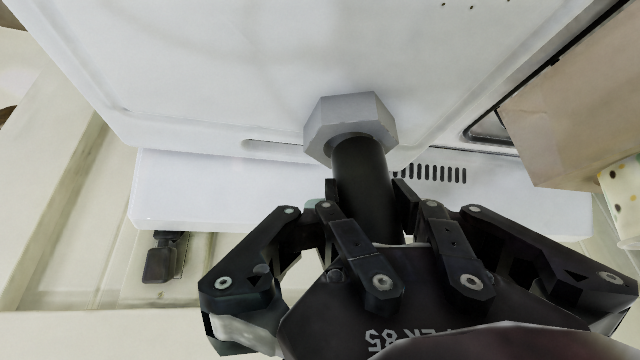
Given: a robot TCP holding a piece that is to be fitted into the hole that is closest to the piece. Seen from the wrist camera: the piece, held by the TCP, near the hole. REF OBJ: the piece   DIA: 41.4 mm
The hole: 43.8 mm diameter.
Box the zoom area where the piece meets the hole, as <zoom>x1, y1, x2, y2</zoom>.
<zoom>240, 100, 420, 280</zoom>
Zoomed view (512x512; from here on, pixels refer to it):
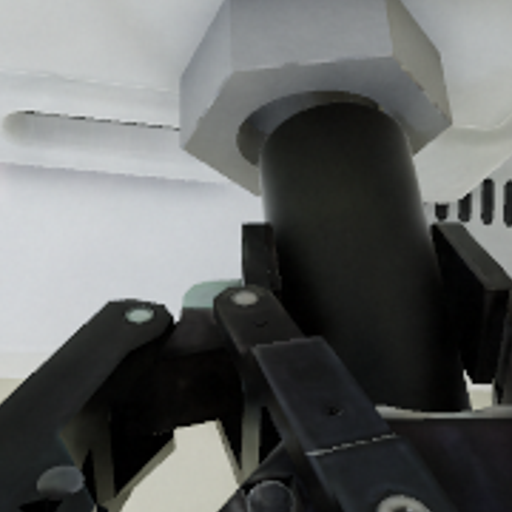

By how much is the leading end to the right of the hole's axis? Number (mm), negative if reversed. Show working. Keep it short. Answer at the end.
Leading end at [332, 157], hole at [313, 137]
Gap along the axis ≈ 7.2 mm
Pushed straight in, it lands at [330, 135]
Its miss has a component of 16.7 px to the right
Scale that way ≈ 3.6 px/mm
Offset = 16.7 / 3.6 = 4.6 mm
Final answer: 4.6

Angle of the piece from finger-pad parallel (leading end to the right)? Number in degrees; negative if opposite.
0

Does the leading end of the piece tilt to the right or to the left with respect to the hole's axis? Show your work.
Leading end at [332, 157]
50 mm back along its center line: [356, 307]
If it were straight, that would be at [350, 333]
The difference has a component of 7.9 px to the right
At about 4.3 px/mm, that's 7.9 / 4.3 = 1.8 mm
Its rear end leans asin(1.8 / 50) = 2° that way, so its leading end points to the left
Final answer: left

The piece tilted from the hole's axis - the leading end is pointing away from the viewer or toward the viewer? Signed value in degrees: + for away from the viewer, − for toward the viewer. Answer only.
16
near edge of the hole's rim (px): [308, 91]
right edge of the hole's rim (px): [393, 128]
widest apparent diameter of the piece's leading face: 150 px
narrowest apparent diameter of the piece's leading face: 108 px
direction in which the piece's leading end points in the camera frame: [-0.01, -0.75, 0.66]
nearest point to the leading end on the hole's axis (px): [315, 160]
